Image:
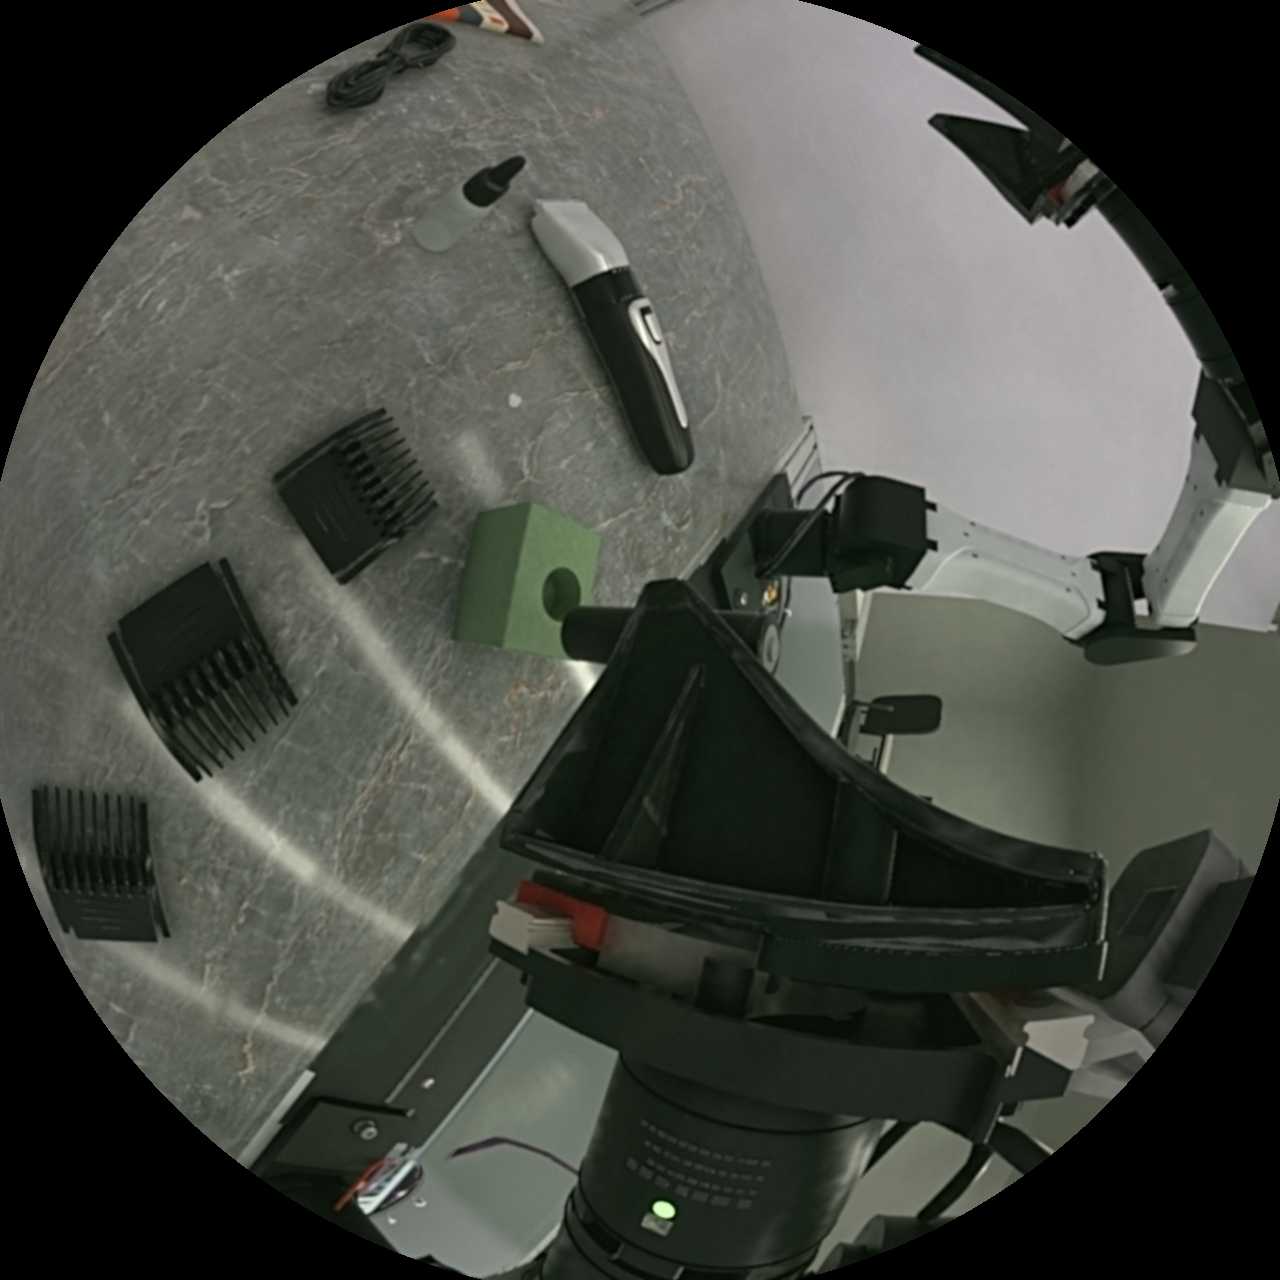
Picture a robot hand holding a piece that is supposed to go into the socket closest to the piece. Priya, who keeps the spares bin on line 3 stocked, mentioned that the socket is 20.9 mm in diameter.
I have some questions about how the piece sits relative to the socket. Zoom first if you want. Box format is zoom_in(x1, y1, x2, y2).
zoom_in(400, 510, 640, 750)
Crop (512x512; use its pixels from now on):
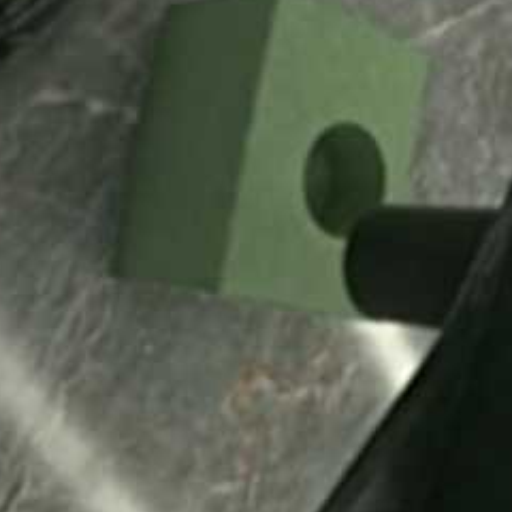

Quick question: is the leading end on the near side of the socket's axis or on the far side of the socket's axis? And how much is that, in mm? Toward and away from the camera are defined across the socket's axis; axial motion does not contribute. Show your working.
Leading end at x=380, y=262, socket at x=346, y=180
Gap along the axis ≈ 20.9 mm
Pushed straight in, it lands at x=290, y=253
Its miss has a component of 51.6 px to the near side
Scale that way ≈ 4.26 px/mm
Offset = 51.6 / 4.26 = 12.1 mm
Final answer: 12.1 mm to the near side

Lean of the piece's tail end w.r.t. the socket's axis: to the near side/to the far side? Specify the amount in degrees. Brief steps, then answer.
If it were straight, the piece would be seen about 47° from end-on
It's seen about 48° from end-on
Its tail end leans 48 - 47 = 1° to the far side, so its leading end points to the near side
Final answer: 1° to the far side

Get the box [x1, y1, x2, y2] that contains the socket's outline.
[302, 121, 386, 239]

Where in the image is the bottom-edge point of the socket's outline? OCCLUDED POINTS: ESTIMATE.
x=342, y=240

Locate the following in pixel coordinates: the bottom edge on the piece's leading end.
x=377, y=321

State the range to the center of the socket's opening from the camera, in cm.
17.2 cm
